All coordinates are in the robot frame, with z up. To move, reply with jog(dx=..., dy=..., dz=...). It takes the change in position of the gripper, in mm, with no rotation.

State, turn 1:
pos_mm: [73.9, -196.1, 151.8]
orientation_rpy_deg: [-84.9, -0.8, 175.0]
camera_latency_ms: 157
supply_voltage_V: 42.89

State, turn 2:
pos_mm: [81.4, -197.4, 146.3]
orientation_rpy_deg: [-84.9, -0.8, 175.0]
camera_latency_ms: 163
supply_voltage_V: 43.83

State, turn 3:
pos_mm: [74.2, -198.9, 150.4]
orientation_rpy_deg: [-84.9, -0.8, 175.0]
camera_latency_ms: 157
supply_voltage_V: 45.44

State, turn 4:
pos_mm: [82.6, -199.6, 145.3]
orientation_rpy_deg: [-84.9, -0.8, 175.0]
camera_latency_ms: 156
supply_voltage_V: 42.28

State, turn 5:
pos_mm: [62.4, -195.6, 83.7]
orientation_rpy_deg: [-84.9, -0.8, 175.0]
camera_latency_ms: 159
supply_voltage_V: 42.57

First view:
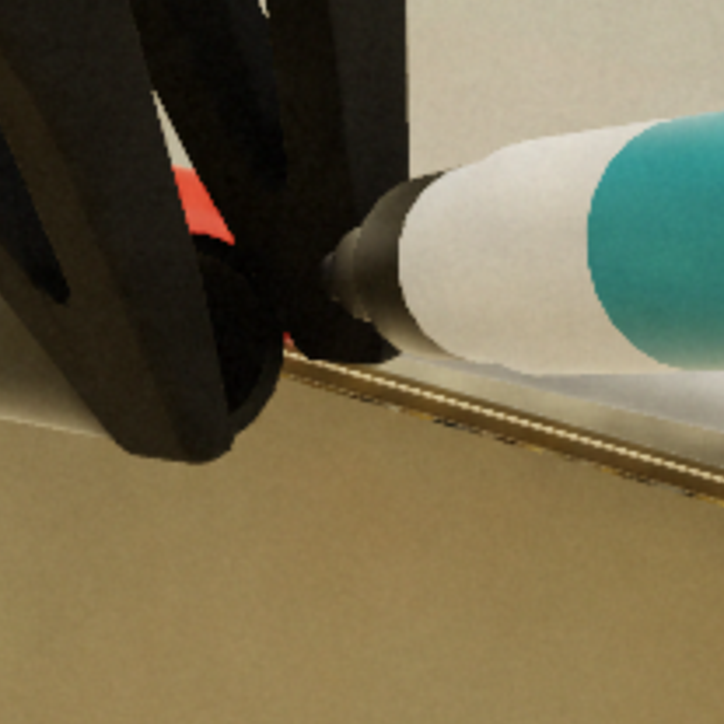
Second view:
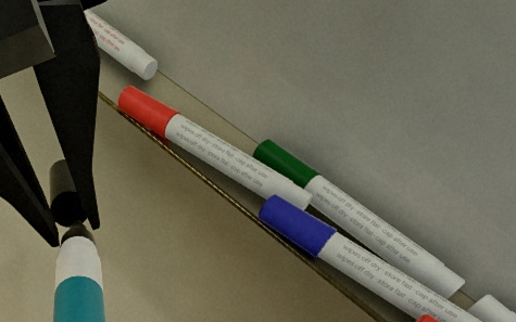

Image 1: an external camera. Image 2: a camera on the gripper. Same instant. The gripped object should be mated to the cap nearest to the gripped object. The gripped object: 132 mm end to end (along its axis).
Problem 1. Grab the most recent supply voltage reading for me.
42.57 V
